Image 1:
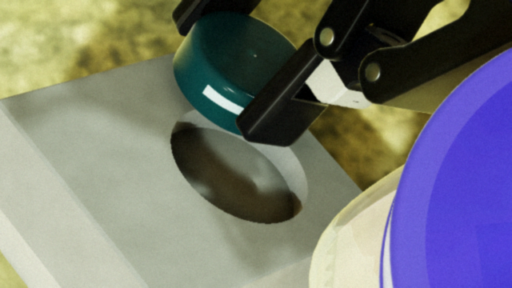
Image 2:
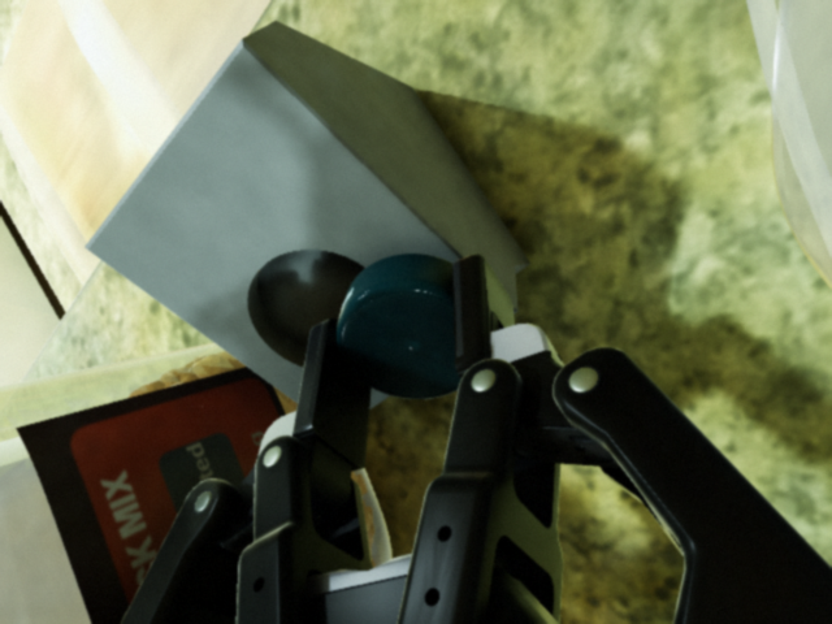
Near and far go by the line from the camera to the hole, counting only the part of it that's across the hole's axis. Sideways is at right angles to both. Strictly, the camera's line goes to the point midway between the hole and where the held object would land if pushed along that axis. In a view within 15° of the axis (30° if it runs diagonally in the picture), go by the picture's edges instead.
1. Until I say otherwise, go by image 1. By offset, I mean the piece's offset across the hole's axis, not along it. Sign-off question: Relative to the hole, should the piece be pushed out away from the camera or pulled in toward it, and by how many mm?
In toward the camera, 24.8 mm
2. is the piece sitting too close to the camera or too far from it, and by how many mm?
too far from the camera, 24.8 mm
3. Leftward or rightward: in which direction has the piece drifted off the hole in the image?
Leftward
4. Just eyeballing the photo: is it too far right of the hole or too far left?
It's too far left.
